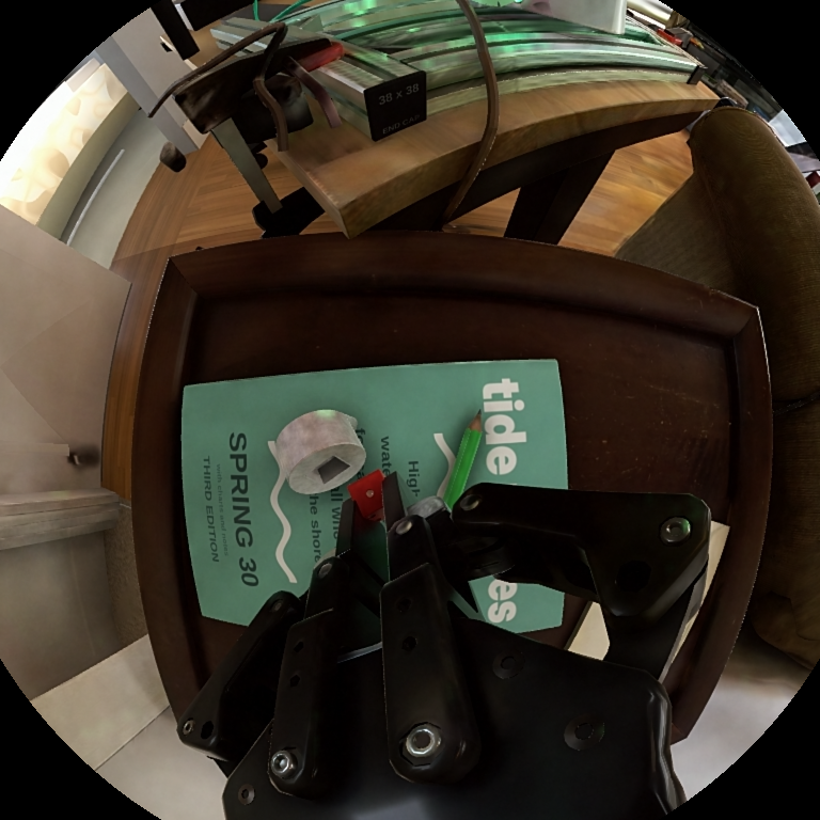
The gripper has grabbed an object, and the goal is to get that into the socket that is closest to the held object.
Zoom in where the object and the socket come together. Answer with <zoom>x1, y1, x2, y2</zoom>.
<zoom>300, 410, 440, 550</zoom>
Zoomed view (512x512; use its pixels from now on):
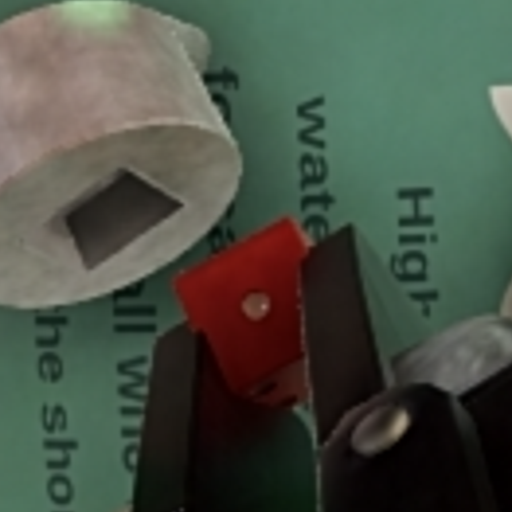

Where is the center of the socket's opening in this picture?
(104, 223)

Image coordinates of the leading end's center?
(250, 266)

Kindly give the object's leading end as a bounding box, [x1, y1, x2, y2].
[168, 212, 326, 313]

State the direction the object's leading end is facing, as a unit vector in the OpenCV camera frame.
[-0.44, -0.73, 0.53]

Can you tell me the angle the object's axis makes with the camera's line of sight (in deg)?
66

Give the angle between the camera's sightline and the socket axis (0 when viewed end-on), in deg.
61

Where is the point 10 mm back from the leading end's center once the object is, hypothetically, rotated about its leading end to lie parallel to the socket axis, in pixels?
(291, 340)

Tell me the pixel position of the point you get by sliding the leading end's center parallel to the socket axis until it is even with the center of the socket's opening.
(190, 154)

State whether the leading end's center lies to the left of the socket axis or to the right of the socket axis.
right

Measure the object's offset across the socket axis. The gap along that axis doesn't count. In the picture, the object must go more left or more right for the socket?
More left

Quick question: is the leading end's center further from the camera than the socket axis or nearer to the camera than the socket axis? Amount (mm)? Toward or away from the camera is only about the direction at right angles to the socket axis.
5.5 mm nearer

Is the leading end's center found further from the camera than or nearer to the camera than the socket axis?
nearer

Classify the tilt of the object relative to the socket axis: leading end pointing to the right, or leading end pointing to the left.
right

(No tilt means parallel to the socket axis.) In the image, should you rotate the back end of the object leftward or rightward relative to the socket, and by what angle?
Rightward, 3°

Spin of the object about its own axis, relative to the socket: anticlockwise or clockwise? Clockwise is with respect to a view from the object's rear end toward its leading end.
clockwise

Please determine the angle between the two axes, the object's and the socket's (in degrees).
3
